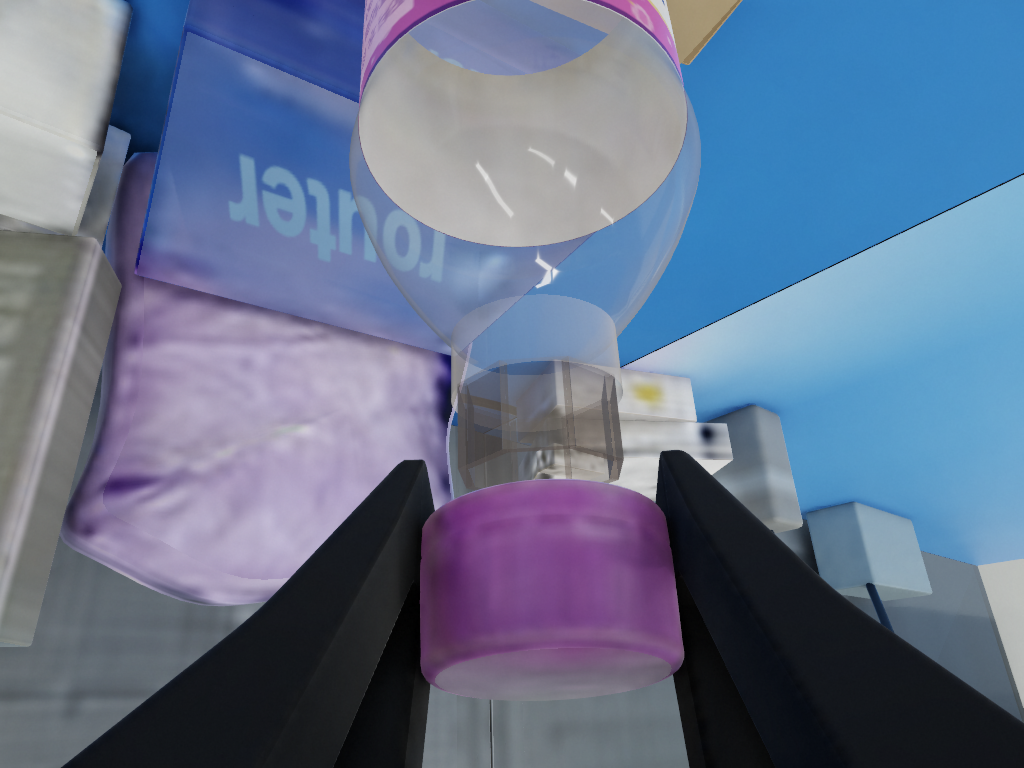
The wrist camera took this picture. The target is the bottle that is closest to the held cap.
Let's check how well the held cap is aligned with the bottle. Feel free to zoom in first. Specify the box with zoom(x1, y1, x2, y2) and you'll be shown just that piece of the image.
zoom(360, 220, 840, 700)
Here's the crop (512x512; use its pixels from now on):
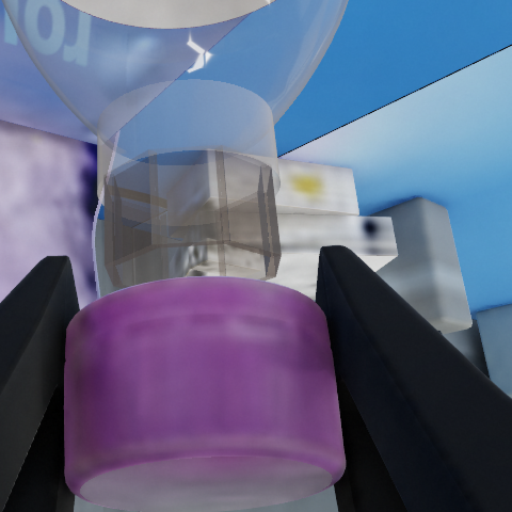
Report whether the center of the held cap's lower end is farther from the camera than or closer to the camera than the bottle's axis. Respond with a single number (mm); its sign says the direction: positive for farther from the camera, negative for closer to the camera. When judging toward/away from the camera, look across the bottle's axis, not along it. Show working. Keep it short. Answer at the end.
Leading end at (195, 333), bottle at (193, 271)
Gap along the axis ≈ 10.9 mm
Pushed straight on, it lands at (190, 245)
Its miss has a component of 26.5 px closer to the camera
Scale that way ≈ 2.5 px/mm
Offset = 26.5 / 2.5 = 10.6 mm
Answer: -10.6
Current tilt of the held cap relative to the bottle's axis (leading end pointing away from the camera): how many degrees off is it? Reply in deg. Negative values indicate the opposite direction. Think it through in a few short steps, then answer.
If it were straight, the held cap would be seen about 77° from end-on
It's seen about 68° from end-on
Its back end leans 77 - 68 = 9° closer to the camera, so its leading end points farther from the camera
Answer: 9
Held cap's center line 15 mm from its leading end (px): (204, 468)
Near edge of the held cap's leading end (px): (191, 274)
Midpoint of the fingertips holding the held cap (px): (196, 288)
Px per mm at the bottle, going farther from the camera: 2.3
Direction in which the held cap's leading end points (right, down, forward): [-0.04, -0.82, 0.57]
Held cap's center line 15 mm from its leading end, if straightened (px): (203, 471)
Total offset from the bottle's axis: 10.6 mm
